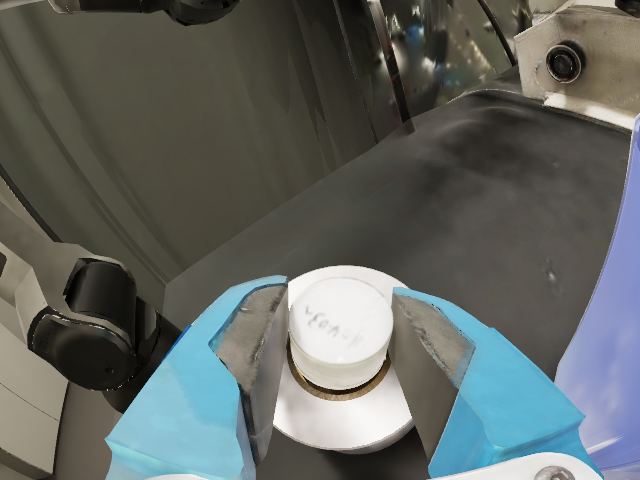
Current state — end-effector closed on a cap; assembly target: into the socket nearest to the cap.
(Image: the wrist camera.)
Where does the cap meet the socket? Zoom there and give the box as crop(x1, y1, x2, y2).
crop(230, 250, 390, 410)
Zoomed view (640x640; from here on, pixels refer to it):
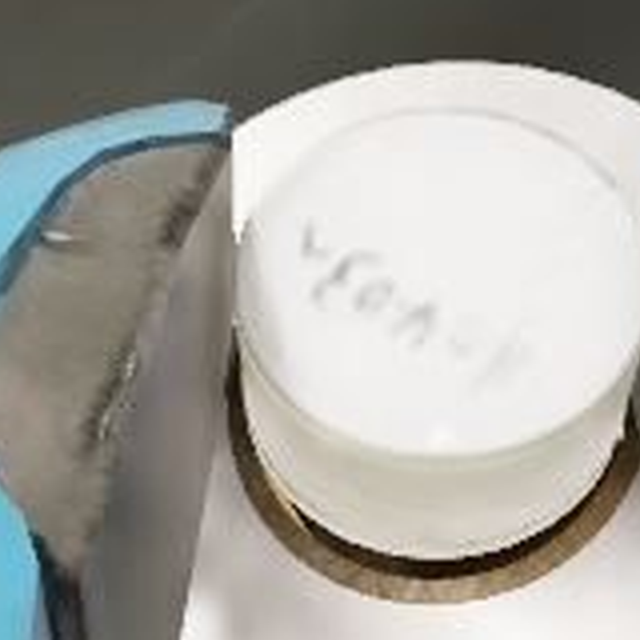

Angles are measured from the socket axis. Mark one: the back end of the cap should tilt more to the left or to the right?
left

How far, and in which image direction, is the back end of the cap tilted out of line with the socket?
9° to the right

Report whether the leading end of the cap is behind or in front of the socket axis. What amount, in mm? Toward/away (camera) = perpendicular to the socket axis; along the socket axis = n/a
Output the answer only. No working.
Behind, 0.1 mm

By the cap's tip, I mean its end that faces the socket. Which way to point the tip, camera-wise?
Away from the camera.

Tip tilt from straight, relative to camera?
7° toward the camera.

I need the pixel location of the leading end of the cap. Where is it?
[436, 380]

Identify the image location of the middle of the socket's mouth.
[437, 395]

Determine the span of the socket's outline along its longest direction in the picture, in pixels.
375 px

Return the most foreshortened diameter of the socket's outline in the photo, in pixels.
347 px

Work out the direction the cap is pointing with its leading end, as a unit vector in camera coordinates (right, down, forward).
[0.02, 0.73, 0.68]

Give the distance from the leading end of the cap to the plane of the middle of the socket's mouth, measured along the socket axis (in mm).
4.9 mm

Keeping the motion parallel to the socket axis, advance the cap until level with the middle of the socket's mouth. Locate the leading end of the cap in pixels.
[439, 394]

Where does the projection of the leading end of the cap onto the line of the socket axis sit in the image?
[433, 382]
